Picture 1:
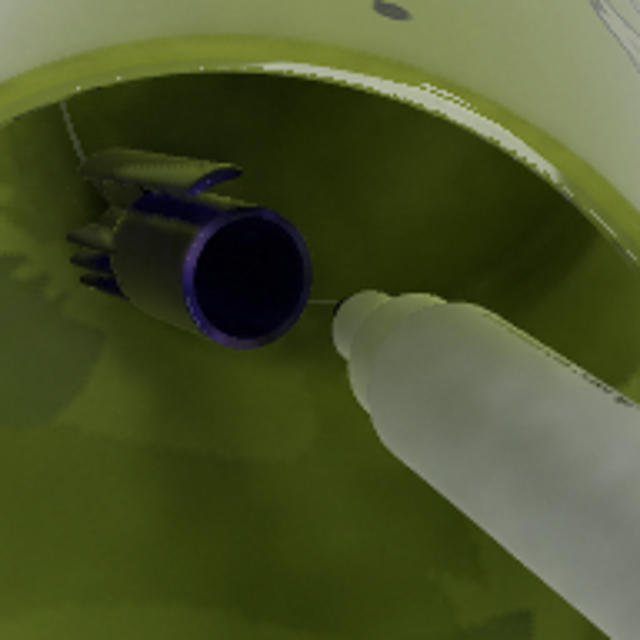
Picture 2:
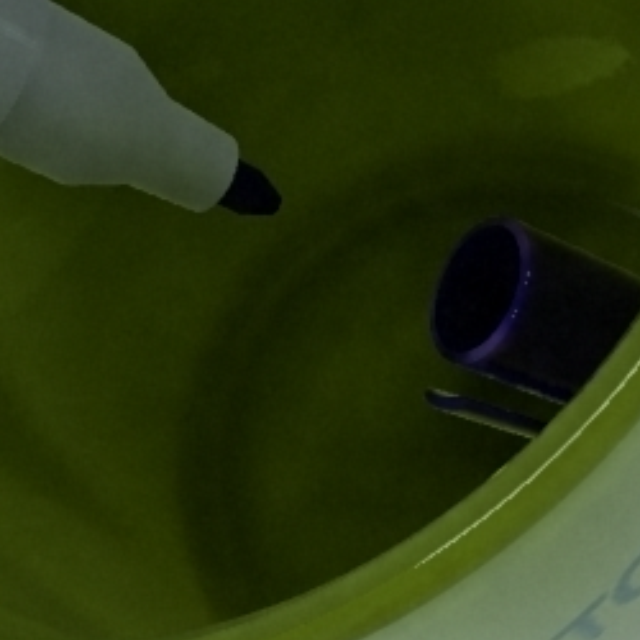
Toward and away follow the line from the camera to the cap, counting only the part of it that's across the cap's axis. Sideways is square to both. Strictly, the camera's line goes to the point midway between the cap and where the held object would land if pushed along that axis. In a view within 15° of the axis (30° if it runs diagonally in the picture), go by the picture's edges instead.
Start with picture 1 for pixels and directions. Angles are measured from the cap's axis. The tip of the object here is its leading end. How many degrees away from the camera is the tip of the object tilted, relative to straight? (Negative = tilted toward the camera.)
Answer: 5°

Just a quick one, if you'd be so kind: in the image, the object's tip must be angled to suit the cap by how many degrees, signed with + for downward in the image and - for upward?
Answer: +7°

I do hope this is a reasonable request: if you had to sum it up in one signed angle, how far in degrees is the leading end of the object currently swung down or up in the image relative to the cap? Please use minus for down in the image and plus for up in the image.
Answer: +7°
